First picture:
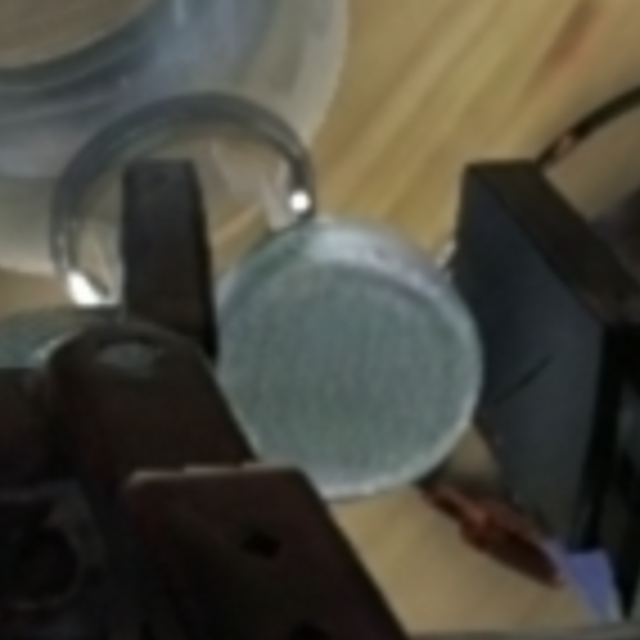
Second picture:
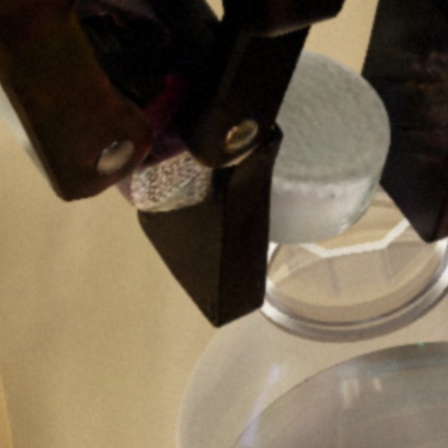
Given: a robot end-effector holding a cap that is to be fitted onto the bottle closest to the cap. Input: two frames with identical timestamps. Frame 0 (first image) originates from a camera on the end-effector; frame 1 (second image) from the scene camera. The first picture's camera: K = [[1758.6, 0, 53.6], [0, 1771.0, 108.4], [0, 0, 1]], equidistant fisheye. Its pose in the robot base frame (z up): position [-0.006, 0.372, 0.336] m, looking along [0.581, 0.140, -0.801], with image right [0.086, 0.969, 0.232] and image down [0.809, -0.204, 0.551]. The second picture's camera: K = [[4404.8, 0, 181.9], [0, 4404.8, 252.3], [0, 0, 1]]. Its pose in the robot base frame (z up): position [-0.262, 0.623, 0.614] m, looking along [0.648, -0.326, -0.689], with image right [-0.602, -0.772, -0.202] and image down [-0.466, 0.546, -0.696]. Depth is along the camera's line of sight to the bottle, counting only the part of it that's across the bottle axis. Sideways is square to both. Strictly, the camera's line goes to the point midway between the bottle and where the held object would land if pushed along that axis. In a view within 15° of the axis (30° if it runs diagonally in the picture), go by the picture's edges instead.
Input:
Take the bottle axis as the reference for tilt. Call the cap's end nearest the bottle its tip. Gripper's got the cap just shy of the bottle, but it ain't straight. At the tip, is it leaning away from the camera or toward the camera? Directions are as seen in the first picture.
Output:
Away

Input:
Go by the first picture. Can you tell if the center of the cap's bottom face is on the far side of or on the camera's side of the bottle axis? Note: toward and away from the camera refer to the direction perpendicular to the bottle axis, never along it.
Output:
far side

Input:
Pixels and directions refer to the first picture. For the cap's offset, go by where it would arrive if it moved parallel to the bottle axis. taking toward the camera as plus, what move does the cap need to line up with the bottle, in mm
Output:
+4 mm

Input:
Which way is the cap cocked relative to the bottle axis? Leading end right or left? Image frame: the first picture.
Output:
right

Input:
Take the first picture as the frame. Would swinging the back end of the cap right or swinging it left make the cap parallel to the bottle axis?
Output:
right
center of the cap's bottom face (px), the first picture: [330, 339]
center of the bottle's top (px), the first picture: [211, 273]
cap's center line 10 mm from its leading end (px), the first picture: [351, 388]
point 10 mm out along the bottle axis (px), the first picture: [242, 337]
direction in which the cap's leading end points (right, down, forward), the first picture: [-0.05, -0.34, 0.94]
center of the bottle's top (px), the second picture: [349, 201]
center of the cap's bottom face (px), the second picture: [280, 168]
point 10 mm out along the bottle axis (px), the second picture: [336, 148]
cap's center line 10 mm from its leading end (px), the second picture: [288, 119]
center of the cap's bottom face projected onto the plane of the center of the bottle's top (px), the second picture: [296, 231]
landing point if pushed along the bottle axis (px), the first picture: [290, 263]

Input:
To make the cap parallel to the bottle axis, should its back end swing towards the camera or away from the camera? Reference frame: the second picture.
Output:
away

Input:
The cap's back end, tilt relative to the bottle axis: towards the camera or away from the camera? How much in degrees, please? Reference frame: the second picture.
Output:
towards, 9.4 deg
